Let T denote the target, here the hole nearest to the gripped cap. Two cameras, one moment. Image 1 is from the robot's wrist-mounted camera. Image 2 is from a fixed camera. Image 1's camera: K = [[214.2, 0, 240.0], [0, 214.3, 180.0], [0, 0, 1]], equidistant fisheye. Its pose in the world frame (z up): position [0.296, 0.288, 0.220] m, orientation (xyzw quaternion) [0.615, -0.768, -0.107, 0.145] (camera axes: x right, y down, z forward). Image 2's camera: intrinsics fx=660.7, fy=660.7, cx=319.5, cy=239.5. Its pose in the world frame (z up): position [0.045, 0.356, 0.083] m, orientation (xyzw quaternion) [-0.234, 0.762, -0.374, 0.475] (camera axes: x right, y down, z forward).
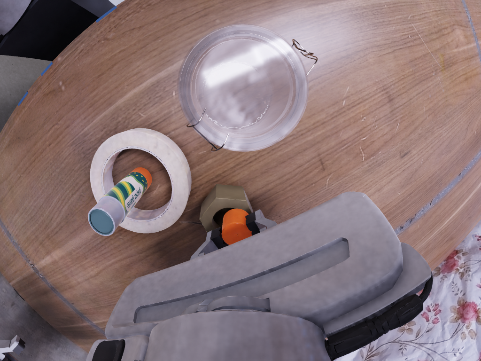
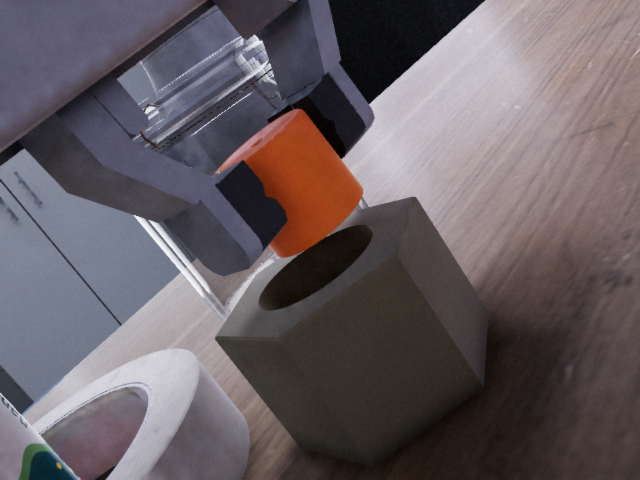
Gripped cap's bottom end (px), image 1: (236, 220)
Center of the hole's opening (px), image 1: (228, 221)
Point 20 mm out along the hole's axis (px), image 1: (229, 233)
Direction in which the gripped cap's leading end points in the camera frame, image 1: [-0.02, -0.37, 0.93]
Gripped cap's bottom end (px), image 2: (319, 220)
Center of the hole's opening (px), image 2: (314, 265)
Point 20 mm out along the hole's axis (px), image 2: (266, 197)
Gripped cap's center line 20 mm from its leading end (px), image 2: (267, 156)
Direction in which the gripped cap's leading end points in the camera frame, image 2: [0.60, 0.74, 0.30]
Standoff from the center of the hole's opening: 6.8 mm
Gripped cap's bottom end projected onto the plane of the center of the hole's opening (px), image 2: (334, 242)
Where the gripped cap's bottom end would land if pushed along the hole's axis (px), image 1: (236, 217)
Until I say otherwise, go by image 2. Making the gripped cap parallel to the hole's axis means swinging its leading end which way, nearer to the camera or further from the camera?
Nearer
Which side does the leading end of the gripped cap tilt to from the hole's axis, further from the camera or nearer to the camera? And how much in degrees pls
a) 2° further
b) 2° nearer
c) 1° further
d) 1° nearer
a
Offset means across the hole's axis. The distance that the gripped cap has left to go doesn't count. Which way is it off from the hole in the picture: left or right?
Right
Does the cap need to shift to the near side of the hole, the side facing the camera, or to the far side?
near
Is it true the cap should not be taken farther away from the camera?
Yes
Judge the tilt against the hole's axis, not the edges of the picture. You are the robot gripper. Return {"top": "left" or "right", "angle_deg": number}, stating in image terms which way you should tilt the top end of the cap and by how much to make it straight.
{"top": "right", "angle_deg": 4}
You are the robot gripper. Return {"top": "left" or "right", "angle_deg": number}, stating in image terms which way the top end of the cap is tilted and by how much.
{"top": "left", "angle_deg": 4}
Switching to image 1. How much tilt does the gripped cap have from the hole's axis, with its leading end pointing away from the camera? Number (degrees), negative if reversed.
-1
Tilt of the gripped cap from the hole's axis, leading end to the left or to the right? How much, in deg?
Right, 4°
